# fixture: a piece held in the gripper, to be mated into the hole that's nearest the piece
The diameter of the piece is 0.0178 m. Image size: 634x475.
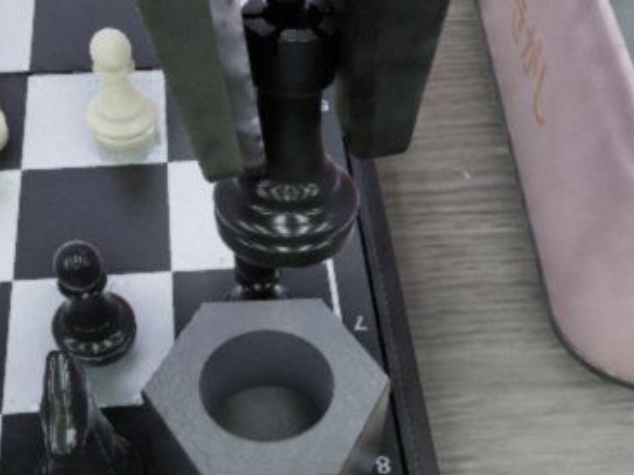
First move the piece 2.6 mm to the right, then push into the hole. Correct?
No. That move goes the wrong way. Tilt the piece's tail end 9° toward the viewer, pivoting on its bottom. Move the piece 2.6 mm to the left. Then push it straight in.
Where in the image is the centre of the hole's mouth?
(266, 383)
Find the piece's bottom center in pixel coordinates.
(284, 226)
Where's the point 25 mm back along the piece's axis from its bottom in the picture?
(291, 34)
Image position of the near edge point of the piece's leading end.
(285, 271)
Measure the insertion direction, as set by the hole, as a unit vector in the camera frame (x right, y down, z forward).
[-0.02, 0.54, 0.84]
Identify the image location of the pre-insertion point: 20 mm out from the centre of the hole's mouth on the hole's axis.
(265, 302)
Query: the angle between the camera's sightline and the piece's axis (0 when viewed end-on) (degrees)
53°
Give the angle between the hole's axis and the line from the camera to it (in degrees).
34°
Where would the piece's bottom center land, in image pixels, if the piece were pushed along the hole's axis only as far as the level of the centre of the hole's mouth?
(283, 381)
